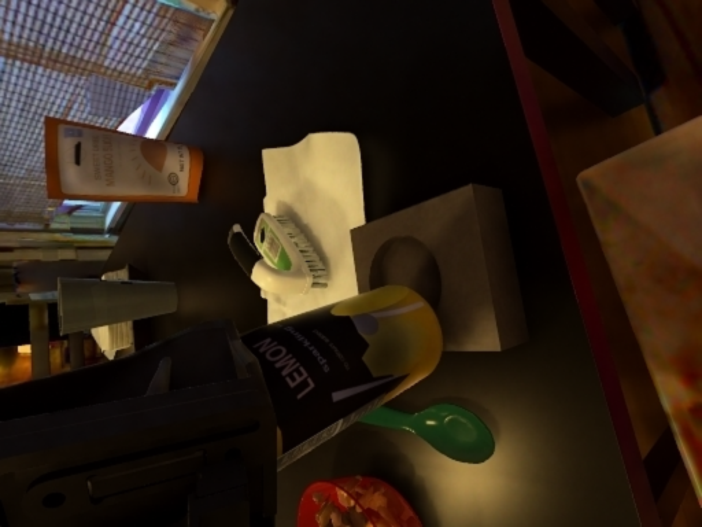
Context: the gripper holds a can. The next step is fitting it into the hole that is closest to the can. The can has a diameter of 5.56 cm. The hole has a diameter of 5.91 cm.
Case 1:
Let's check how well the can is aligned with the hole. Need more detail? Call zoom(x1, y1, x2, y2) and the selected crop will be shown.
zoom(130, 137, 520, 527)
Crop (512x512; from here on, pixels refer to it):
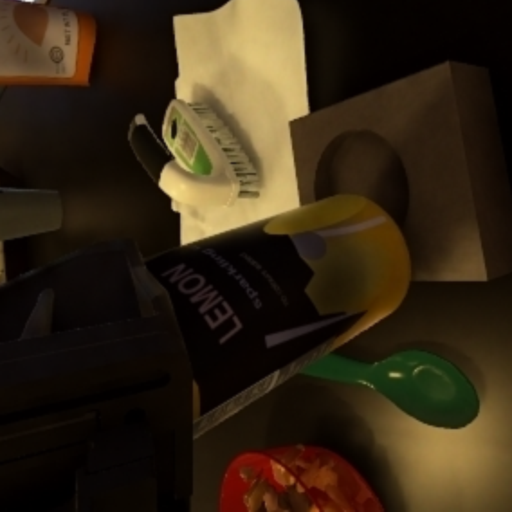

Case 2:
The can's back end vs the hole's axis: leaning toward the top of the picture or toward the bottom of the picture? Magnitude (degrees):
9 degrees down

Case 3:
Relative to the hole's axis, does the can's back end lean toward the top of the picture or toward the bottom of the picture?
down

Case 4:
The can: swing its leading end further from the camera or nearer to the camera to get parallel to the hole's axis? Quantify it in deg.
1 degree nearer

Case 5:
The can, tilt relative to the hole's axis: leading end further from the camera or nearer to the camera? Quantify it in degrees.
1 degree further

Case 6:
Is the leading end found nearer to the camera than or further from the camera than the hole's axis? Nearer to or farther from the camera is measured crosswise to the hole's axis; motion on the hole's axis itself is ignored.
nearer

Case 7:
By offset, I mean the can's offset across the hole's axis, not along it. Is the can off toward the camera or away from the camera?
toward the camera

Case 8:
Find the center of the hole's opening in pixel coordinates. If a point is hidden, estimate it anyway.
[357, 191]

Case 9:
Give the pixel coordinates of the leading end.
[367, 250]

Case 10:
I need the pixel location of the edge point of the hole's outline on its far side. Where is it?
[315, 200]

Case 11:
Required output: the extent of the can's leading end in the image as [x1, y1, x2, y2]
[329, 200, 412, 300]

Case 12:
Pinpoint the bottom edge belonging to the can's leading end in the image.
[381, 300]

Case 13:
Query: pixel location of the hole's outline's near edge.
[408, 180]

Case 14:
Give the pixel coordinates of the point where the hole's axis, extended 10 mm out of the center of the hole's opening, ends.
[342, 193]

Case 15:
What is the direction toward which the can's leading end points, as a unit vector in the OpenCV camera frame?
[0.72, -0.18, 0.67]

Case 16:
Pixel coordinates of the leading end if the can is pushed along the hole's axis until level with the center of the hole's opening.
[374, 248]
